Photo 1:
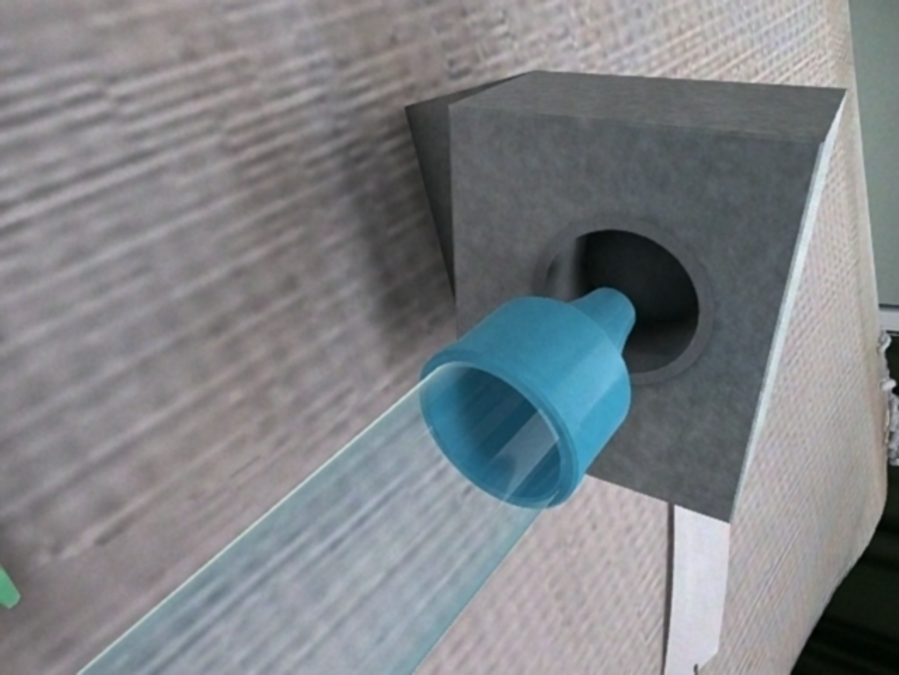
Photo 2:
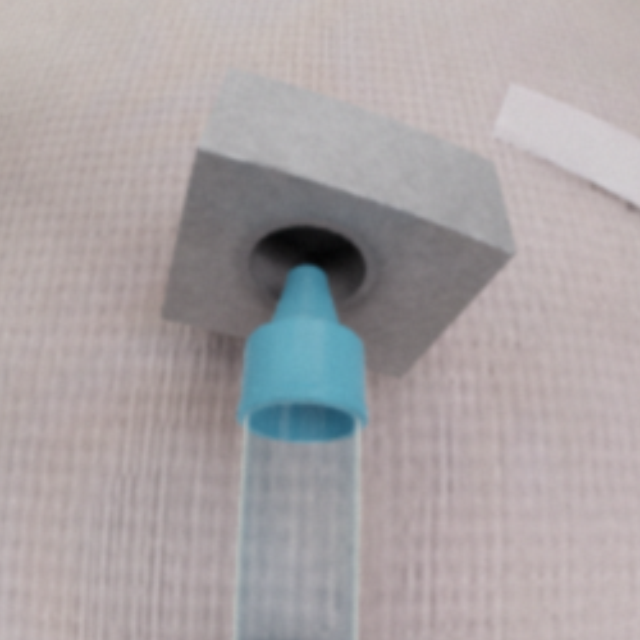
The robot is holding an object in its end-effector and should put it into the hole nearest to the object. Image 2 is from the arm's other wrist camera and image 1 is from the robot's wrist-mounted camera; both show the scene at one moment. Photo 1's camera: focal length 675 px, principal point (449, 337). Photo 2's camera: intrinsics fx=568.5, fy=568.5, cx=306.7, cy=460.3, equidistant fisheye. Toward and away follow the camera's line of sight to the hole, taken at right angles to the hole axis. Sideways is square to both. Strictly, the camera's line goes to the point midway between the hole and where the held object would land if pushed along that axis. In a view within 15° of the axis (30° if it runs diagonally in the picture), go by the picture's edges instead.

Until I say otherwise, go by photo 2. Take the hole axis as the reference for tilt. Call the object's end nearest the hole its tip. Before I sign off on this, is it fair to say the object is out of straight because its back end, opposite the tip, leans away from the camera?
Yes

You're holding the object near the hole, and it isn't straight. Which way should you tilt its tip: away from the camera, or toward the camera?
away

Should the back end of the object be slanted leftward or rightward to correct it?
It should be slanted leftward.
